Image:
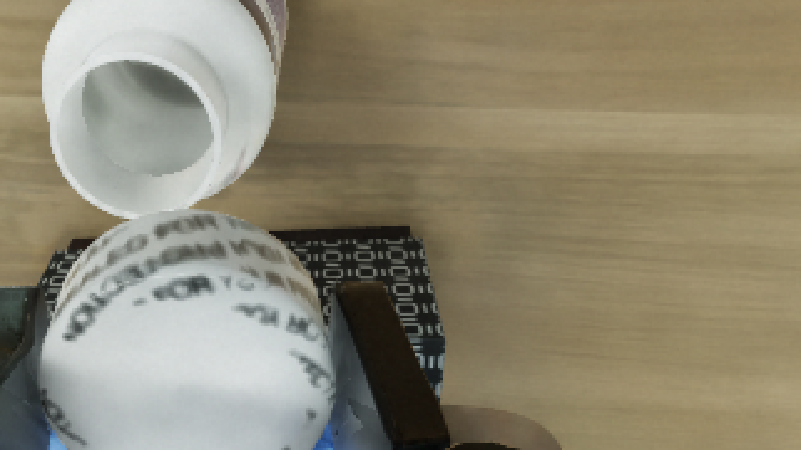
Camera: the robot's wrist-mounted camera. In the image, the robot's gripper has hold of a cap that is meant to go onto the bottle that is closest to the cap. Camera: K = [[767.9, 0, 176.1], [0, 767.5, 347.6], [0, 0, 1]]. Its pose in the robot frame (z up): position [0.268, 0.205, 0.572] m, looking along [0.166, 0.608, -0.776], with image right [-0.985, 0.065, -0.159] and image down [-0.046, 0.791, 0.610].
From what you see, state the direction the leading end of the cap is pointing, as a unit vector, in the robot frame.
[0.14, 0.01, -0.99]

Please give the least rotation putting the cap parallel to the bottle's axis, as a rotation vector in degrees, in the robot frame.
[-1, 8, 0]

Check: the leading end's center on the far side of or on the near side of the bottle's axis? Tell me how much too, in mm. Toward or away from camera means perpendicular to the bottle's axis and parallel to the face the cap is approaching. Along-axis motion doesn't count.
Far side, 6.4 mm

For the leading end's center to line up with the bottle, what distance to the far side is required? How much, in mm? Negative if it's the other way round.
-6.4

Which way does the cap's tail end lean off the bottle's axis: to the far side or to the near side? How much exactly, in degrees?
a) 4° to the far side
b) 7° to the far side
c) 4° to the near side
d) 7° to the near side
c

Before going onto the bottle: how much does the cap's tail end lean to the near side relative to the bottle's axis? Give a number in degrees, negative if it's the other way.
4

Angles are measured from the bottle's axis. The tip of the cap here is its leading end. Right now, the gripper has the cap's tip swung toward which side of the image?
Left

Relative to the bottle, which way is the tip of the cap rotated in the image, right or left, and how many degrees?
Left, 7 degrees

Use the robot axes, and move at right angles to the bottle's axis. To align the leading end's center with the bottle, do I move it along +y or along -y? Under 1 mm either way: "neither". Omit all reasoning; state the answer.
-y

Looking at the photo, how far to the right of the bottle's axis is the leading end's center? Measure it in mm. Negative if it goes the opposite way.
18.1

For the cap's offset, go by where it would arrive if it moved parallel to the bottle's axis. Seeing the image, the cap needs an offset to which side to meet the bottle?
The left

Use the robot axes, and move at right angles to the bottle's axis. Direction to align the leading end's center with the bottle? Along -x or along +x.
+x
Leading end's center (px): (190, 323)
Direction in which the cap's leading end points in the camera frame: [0.02, -0.60, 0.80]
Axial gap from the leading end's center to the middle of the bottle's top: 35.4 mm
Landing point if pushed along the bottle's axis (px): (219, 209)
